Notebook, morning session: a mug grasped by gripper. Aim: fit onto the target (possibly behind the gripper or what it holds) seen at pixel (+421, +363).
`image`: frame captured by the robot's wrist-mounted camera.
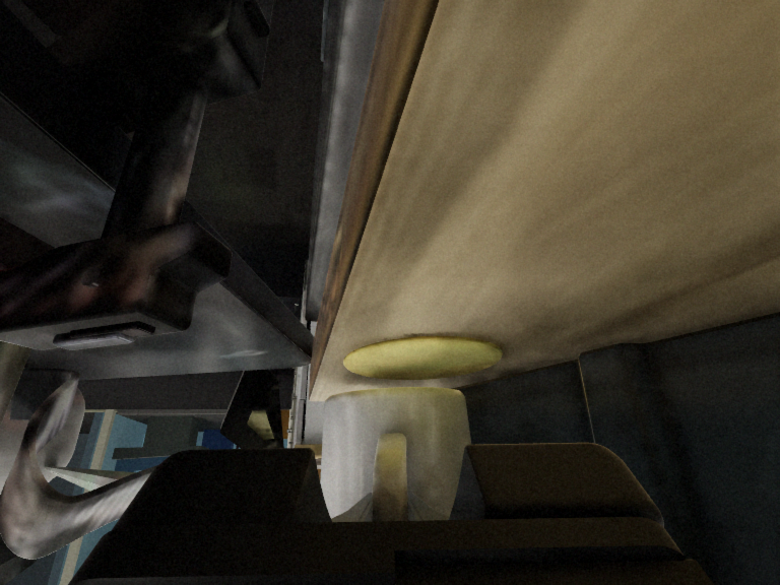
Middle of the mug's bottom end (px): (394, 395)
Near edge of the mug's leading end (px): (391, 386)
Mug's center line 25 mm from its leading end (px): (396, 445)
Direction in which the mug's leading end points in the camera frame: [-0.04, -0.93, 0.36]
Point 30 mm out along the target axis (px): (426, 431)
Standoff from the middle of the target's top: 8.3 mm
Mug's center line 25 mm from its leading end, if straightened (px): (396, 445)
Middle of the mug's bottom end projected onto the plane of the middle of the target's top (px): (393, 379)
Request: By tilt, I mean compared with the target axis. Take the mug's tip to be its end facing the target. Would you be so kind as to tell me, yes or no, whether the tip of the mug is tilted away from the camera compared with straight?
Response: No
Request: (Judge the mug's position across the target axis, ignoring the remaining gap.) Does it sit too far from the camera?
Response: Yes.
